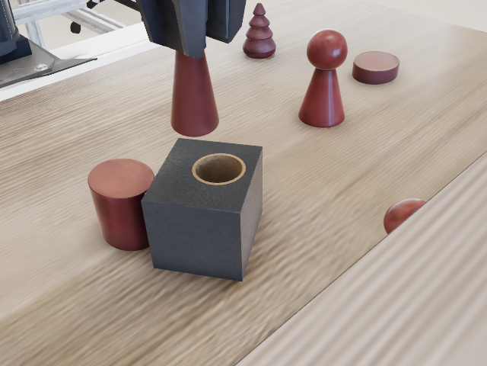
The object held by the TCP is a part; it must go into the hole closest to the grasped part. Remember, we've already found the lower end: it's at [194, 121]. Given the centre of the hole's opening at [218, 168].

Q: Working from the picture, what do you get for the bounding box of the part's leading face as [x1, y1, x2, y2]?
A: [170, 105, 219, 137]
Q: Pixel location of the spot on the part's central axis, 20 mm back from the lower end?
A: [192, 89]
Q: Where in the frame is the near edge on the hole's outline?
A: [220, 182]
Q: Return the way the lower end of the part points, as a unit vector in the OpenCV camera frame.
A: [-0.02, 0.67, 0.74]
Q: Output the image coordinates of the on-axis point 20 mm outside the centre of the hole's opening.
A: [216, 137]
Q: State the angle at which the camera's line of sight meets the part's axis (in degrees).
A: 49
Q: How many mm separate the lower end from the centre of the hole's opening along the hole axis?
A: 28.6 mm
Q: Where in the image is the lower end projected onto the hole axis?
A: [216, 122]
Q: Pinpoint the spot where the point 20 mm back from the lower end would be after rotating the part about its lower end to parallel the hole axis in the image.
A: [191, 85]
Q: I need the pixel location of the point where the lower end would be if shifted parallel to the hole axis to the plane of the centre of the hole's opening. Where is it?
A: [199, 166]
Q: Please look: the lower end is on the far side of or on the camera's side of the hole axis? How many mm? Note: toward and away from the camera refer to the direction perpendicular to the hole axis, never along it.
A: 3.2 mm to the far side
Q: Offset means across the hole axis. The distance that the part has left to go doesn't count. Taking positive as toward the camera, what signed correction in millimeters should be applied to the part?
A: +3.2 mm
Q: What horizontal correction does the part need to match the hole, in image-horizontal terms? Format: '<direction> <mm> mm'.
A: right 10.6 mm
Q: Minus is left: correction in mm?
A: 10.6 mm
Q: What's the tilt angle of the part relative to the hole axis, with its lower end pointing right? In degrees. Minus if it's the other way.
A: -1
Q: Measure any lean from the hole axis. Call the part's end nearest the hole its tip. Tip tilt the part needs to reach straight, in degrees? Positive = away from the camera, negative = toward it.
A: -10°
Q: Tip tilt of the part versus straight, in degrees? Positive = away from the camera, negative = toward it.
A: +10°
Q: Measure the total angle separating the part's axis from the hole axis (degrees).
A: 10
